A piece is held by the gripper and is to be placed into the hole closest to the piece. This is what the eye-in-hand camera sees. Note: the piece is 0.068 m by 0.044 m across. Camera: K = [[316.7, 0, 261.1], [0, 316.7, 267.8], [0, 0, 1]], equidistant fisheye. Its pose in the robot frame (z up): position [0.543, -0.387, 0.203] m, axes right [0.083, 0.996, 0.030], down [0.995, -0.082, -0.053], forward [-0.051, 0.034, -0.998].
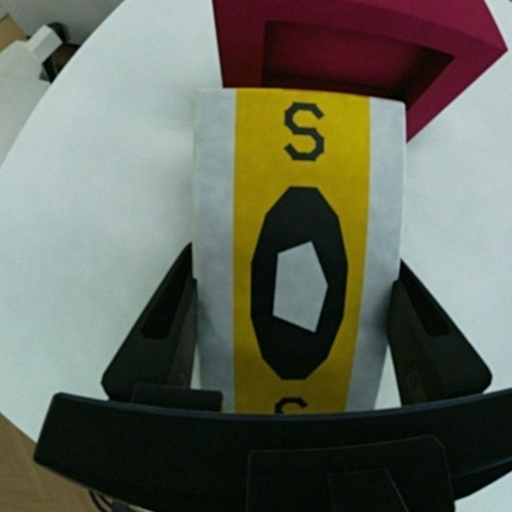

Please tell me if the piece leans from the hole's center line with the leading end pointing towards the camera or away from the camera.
Towards
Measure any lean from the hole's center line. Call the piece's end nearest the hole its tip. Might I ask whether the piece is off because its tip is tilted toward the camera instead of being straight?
Yes
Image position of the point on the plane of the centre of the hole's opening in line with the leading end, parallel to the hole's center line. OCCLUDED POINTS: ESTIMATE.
(296, 69)
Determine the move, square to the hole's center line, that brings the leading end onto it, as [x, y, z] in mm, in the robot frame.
[2.4, 22.0, 3.2]
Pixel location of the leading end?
(297, 108)
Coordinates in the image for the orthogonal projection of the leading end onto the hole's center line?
(356, 109)
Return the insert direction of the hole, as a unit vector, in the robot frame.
[-0.99, 0.11, 0.00]
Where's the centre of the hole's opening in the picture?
(351, 71)
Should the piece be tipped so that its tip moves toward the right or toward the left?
Its tip should move toward the left.
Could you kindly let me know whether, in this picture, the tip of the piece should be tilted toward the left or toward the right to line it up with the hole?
The tip should be tilted toward the left.
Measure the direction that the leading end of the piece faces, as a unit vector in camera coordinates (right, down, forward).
[0.02, -0.98, -0.21]
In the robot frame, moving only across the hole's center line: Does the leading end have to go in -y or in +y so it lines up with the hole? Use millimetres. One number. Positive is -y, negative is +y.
-22.0
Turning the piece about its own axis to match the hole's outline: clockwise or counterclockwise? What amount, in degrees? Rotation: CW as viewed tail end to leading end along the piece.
Clockwise, 1.8°
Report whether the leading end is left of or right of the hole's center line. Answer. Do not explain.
Left
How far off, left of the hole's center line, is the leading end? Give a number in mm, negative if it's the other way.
22.3
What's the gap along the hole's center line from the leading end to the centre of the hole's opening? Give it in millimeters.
19.2 mm
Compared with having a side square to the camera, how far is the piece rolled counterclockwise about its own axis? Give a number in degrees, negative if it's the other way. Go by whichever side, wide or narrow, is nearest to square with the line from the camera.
-6.0
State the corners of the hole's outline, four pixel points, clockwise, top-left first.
(264, 19), (456, 56), (406, 112), (260, 94)
